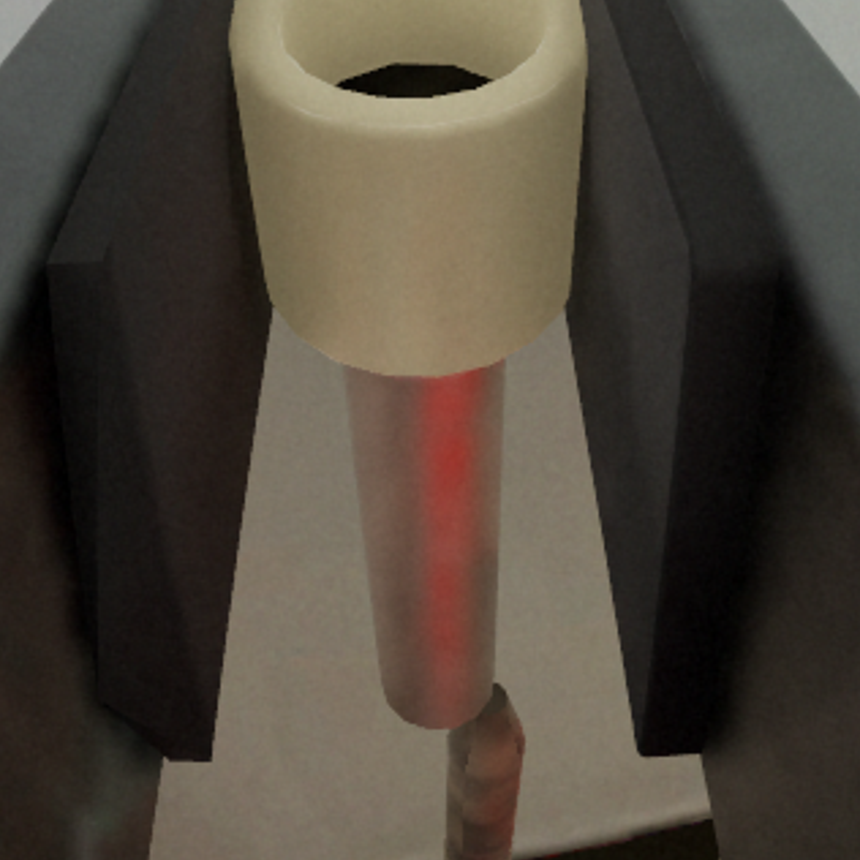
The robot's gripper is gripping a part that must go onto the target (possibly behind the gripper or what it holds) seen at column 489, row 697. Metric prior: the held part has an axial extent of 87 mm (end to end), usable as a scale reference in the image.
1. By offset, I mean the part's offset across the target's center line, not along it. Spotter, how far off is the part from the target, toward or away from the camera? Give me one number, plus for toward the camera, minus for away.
-1.7 mm
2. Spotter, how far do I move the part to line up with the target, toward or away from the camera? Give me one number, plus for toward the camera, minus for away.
+1.7 mm
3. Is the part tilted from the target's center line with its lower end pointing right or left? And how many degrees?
right, 1 deg
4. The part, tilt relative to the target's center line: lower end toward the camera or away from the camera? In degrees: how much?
toward, 1 deg
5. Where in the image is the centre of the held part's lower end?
(437, 679)
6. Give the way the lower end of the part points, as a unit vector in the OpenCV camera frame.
[-0.01, 0.70, 0.72]
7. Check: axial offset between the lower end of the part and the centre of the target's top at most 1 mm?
yes
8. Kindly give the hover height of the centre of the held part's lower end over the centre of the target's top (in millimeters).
0.8 mm
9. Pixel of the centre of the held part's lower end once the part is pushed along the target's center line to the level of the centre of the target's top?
(437, 682)
